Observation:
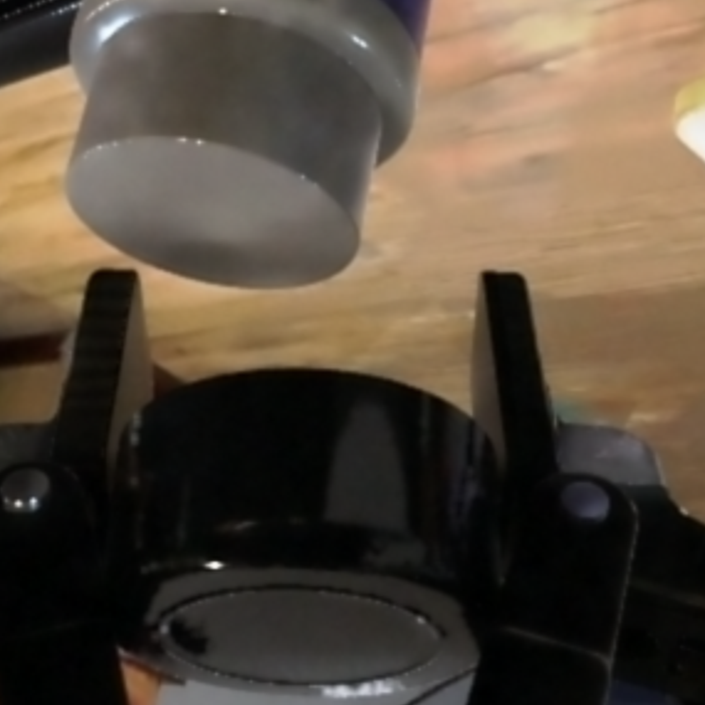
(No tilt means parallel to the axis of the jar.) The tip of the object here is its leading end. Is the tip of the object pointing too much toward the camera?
No

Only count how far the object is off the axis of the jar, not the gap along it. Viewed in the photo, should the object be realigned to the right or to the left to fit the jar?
Left

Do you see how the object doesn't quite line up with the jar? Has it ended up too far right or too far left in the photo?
It's ended up too far right.

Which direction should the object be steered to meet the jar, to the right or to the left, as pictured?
It should be steered to the left.

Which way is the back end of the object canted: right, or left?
It's canted right.

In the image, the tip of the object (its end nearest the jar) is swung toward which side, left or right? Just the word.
left

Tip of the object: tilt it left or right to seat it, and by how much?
Right by 7°
